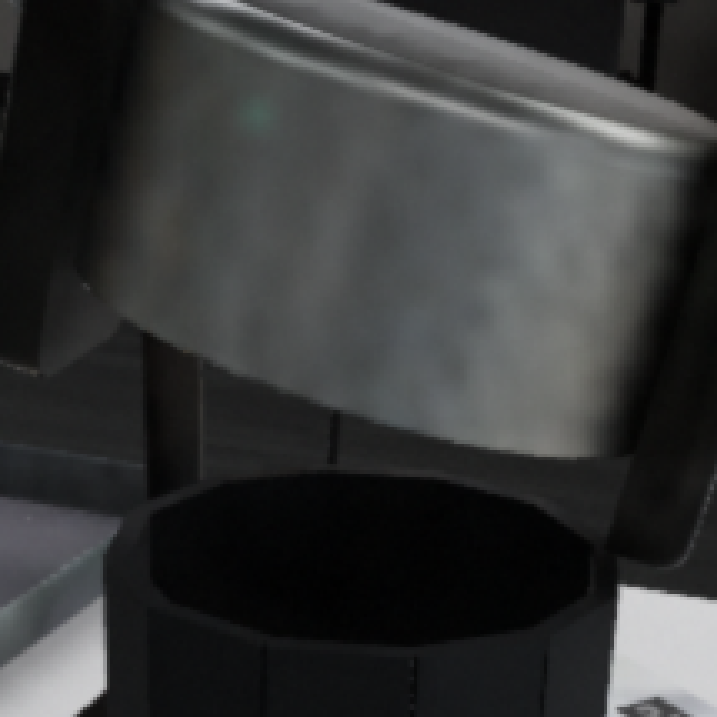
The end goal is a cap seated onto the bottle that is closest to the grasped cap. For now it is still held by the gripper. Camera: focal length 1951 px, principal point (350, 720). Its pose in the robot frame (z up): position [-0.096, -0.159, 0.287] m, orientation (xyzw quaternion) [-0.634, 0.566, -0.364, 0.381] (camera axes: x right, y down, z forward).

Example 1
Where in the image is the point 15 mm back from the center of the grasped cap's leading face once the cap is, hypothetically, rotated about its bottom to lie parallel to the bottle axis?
(377, 156)
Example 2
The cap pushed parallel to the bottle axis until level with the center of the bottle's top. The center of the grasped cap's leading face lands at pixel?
(364, 531)
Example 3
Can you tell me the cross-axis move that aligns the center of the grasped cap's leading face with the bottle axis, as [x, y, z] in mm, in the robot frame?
[-3.8, -0.4, 0.0]
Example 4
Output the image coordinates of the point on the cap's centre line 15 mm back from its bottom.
(423, 162)
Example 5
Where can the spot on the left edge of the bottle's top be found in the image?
(106, 538)
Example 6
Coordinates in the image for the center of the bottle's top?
(364, 547)
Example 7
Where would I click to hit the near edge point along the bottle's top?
(360, 655)
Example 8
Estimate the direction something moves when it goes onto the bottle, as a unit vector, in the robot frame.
[0.00, 0.00, -1.00]
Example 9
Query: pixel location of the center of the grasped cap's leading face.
(370, 341)
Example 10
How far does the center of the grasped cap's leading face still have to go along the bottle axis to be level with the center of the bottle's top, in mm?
16.8 mm
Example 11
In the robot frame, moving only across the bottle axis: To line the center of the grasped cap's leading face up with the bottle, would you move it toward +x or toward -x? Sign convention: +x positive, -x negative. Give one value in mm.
-3.8
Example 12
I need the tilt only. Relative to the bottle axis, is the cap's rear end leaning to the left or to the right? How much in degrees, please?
14.4° right
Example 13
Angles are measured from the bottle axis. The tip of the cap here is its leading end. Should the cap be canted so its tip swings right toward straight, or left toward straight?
Right
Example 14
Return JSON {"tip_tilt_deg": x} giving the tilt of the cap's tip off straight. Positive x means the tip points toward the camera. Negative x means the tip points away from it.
{"tip_tilt_deg": 2.4}
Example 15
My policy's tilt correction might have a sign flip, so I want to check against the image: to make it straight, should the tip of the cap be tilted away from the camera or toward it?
The tip should be tilted away from the camera.
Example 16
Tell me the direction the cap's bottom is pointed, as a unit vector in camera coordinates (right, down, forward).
[-0.28, 0.88, 0.40]
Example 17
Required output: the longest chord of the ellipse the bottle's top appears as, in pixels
514
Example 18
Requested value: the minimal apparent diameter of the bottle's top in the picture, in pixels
189
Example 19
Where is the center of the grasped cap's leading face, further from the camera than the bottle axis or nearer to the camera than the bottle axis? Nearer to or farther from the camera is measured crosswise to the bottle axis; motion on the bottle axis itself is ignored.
further
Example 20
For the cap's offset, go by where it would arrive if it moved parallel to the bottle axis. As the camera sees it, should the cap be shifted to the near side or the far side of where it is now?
the near side
